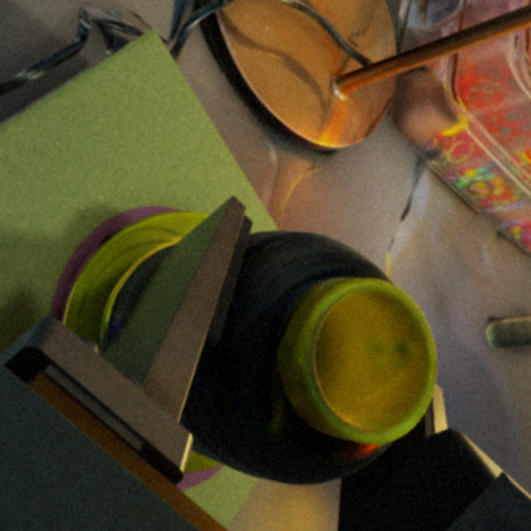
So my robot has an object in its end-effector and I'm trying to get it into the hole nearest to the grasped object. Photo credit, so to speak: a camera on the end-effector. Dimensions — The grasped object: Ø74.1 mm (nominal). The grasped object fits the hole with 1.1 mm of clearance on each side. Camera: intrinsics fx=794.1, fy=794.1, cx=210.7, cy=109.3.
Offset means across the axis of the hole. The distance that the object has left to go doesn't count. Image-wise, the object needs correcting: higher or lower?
Lower
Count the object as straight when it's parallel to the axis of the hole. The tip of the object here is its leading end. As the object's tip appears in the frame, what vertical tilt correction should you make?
Tip tilted down
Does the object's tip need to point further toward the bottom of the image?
Yes
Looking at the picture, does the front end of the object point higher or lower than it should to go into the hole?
higher
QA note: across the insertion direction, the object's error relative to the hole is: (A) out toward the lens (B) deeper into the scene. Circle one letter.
A
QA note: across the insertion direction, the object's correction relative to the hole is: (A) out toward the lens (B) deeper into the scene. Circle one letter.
B
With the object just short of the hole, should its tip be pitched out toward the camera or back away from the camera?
Out toward the camera
